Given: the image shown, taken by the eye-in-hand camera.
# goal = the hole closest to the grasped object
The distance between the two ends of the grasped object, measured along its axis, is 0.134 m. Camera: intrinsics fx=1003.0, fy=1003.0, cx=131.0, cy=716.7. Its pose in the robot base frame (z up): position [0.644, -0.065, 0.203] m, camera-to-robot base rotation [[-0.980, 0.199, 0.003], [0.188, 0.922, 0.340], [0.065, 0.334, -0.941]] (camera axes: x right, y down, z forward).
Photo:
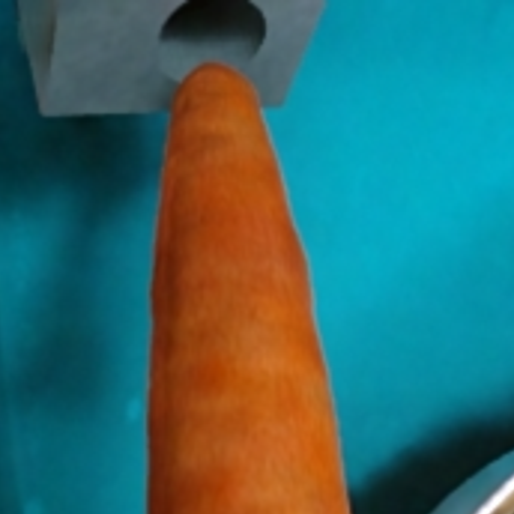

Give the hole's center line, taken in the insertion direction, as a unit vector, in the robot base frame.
[0.00, -0.88, -0.48]
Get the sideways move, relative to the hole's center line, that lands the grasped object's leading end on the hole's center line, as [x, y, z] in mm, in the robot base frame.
[-0.2, -1.2, 2.2]
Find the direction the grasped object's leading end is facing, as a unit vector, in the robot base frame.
[-0.16, -0.86, -0.48]
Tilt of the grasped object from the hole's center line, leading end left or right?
right
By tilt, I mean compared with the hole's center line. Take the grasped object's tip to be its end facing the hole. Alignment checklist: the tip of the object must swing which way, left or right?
left
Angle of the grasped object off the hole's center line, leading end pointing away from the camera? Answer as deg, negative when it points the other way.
2
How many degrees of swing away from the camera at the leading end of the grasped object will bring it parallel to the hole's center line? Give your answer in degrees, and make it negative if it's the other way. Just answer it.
-2
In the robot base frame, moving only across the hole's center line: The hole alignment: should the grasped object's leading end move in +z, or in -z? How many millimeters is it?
+z, 2.2 mm
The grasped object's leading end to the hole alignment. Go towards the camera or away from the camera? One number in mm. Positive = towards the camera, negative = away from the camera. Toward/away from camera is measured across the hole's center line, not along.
2.4
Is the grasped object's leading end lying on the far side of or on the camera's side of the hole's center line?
far side
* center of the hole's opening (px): (210, 39)
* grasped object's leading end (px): (211, 71)
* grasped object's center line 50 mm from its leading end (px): (235, 458)
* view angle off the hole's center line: 49°
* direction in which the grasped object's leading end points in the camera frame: [-0.04, -0.99, 0.16]
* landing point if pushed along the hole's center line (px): (208, 56)
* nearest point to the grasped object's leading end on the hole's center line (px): (214, 54)
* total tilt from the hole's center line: 9°
